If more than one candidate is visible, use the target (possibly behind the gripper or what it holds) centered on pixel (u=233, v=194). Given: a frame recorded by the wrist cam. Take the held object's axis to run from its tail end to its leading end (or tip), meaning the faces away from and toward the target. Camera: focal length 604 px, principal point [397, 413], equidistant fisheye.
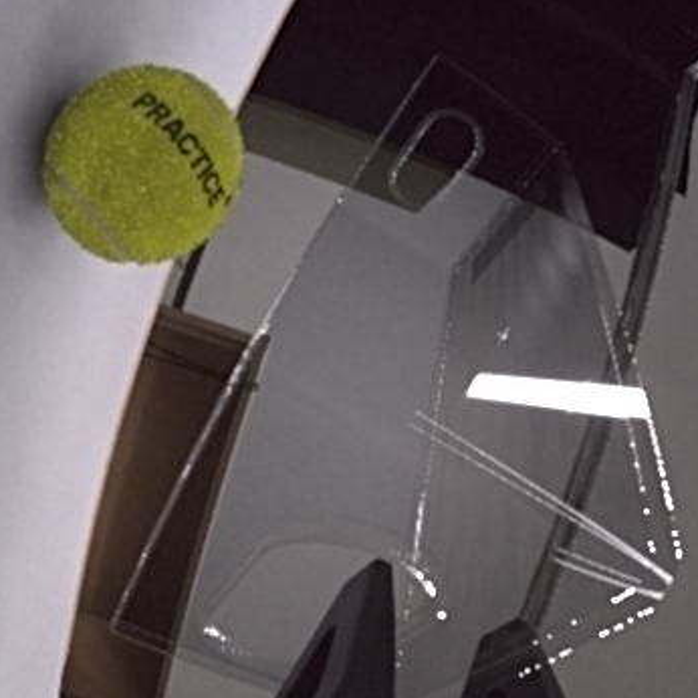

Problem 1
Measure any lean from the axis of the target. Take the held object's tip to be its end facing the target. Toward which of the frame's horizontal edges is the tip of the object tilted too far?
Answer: Toward the top edge
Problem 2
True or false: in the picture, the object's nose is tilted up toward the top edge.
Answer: True
